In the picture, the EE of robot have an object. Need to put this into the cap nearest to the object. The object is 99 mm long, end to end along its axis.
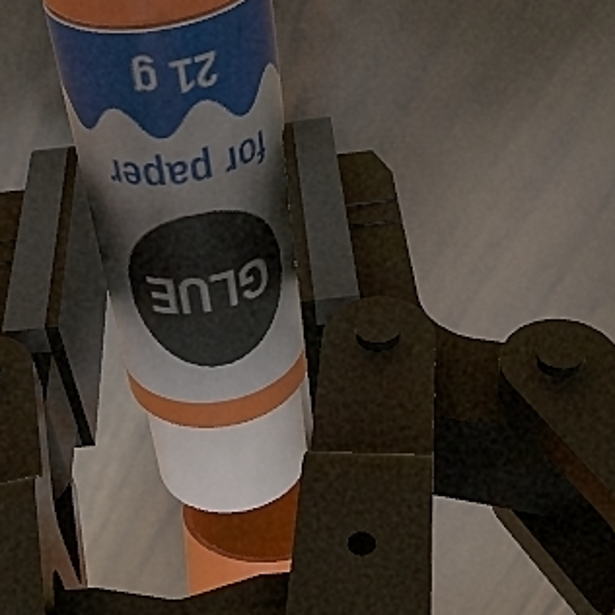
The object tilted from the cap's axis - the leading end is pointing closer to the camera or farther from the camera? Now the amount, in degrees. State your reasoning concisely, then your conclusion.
If it were straight, the object would be seen about 54° from end-on
It's seen about 45° from end-on
Its back end leans 54 - 45 = 9° closer to the camera, so its leading end points farther from the camera
Answer: 9° farther
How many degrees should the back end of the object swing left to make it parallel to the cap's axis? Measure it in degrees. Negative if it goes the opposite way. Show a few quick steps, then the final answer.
Leading end at [232, 457]
50 mm back along its center line: [191, 206]
If it were straight, that would be at [222, 178]
The difference has a component of 30.7 px left
At about 7.01 px/mm, that's 30.7 / 7.01 = 4.4 mm
Its back end leans asin(4.4 / 50) = 5° that way, so its leading end points right
Answer: -5
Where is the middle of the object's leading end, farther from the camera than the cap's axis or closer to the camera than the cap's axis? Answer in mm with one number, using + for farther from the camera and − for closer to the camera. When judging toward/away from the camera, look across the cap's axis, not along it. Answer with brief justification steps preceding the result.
Leading end at [232, 457], cap at [262, 508]
Gap along the axis ≈ 13.3 mm
Pushed straight in, it lands at [235, 519]
Its miss has a component of 10.3 px closer to the camera
Scale that way ≈ 3.68 px/mm
Offset = 10.3 / 3.68 = 2.8 mm
Answer: -2.8
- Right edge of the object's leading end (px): [306, 450]
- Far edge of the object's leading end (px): [231, 406]
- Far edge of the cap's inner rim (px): [260, 464]
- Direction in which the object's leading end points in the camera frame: [0.13, 0.76, 0.63]
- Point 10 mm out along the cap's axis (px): [261, 462]
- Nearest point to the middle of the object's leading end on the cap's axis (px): [261, 446]
